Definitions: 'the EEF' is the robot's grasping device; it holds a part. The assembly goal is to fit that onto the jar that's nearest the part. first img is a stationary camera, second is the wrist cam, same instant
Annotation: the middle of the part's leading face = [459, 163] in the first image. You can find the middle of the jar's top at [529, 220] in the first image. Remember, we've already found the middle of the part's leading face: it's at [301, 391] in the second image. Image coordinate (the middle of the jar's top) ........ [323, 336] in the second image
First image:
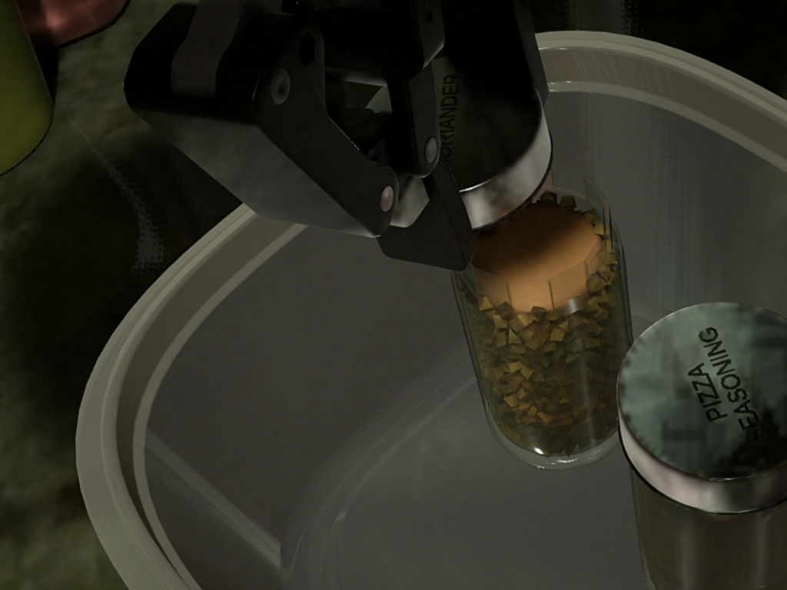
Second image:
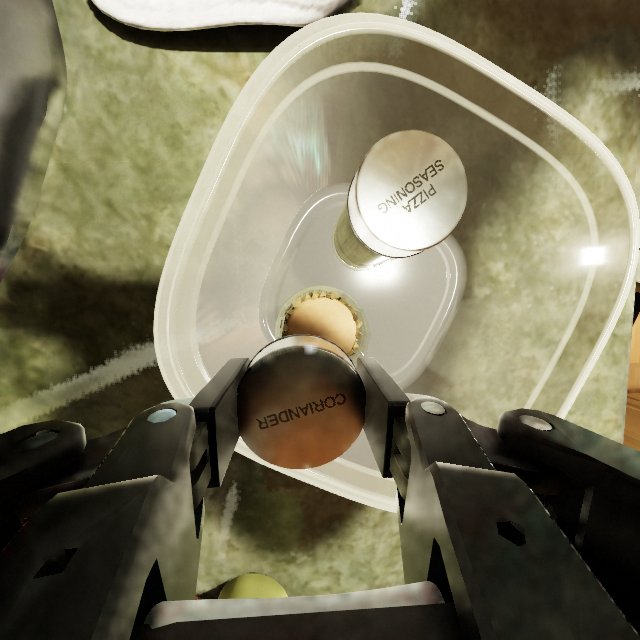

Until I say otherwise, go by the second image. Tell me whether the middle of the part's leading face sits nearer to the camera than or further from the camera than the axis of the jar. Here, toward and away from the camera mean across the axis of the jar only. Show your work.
The second image: leading end at [301, 391], jar at [323, 336]
The first image: leading end at [459, 163], jar at [529, 220]
Let g be the gap along the axis, d the offset away from the second image's camera, and s the offset to the right in the second image
s ≈ -11.3 mm
In the second image it looks 14.8 mm out along the axis: 0.18 g + 0.93 d + 0.31 s = 14.8
In the first image it looks 16.2 mm out along the axis: 0.63 g + 0.27 d - 0.73 s = 16.2
Solving: g = 4.6 mm, d = 18.8 mm
So: further
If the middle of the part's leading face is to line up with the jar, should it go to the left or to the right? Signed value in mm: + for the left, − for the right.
-11.3
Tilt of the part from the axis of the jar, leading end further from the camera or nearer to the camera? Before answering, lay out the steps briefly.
If it were straight, the part would be seen about 22° from end-on
It's seen about 25° from end-on
Its rear end leans 25 - 22 = 3° further from the camera, so its leading end points nearer to the camera
So: nearer
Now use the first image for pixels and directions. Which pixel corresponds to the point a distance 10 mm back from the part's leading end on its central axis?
[451, 134]
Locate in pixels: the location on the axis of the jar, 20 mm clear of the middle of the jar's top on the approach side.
[519, 164]
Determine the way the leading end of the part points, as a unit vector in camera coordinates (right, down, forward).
[0.23, 0.59, 0.78]
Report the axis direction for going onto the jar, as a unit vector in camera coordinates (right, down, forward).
[0.18, 0.58, 0.80]
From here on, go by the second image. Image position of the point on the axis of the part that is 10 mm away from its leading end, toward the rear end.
[301, 403]
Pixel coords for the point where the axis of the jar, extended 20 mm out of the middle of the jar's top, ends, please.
[328, 347]
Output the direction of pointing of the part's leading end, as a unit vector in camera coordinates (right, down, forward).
[-0.07, -0.15, 0.99]
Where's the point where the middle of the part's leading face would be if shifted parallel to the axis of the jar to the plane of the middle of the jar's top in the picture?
[301, 386]
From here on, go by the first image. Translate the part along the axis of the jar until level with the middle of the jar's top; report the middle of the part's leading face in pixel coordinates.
[462, 175]
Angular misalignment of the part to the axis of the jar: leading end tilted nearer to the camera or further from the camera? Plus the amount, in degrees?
nearer, 1 degree
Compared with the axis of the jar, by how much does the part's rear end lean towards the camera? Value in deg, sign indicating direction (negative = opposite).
-1
